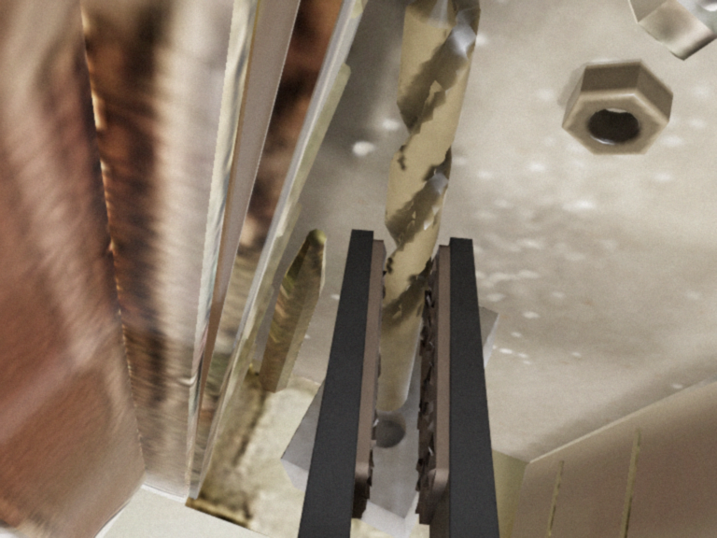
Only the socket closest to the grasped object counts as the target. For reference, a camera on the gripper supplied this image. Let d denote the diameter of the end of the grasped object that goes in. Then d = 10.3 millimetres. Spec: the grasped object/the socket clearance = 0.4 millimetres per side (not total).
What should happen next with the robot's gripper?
Swing the grasped object's tail end 6 degrees left and 6 degrees towards the camera, pivoting on its leading end. Shift the grasped object 1.3 mm left and 6.7 mm towards the camera. Then guide it straight in.
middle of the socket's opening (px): (384, 426)
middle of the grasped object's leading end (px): (386, 394)
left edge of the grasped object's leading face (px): (366, 395)
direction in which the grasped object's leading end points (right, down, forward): [-0.04, 0.59, 0.81]
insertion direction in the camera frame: [0.06, 0.50, 0.87]
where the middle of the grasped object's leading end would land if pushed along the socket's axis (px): (387, 401)
